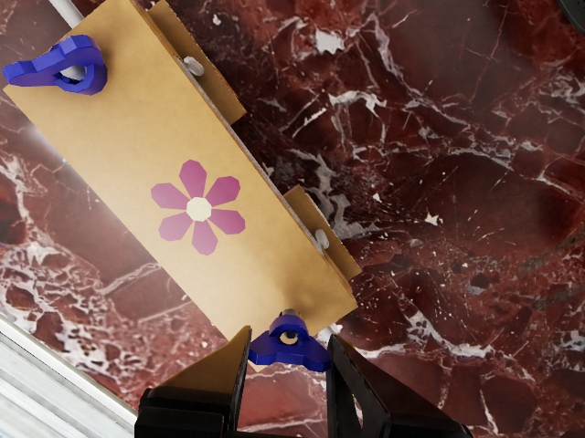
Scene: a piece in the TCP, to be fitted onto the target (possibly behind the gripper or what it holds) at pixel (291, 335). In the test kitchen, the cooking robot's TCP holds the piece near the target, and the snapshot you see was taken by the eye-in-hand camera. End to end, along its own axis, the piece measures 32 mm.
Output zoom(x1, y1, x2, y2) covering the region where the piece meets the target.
zoom(240, 300, 340, 400)
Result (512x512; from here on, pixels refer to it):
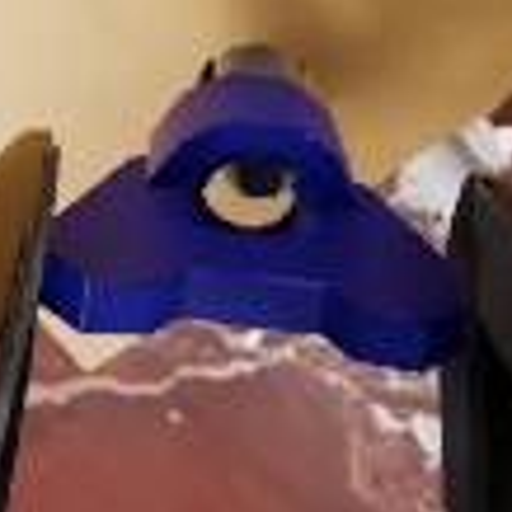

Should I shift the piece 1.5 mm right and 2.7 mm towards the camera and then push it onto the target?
No. That move goes the wrong way. Tilt the piece's tail end 9 degrees away from the camera, pivoting on its leading end. Shift the piece 1.5 mm right and 2.7 mm away from the camera. Then guide it straight on.
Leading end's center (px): (245, 168)
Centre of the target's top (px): (260, 179)
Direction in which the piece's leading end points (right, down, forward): [-0.04, -0.09, 0.99]
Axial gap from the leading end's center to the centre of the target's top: 2.0 mm
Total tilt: 9 degrees
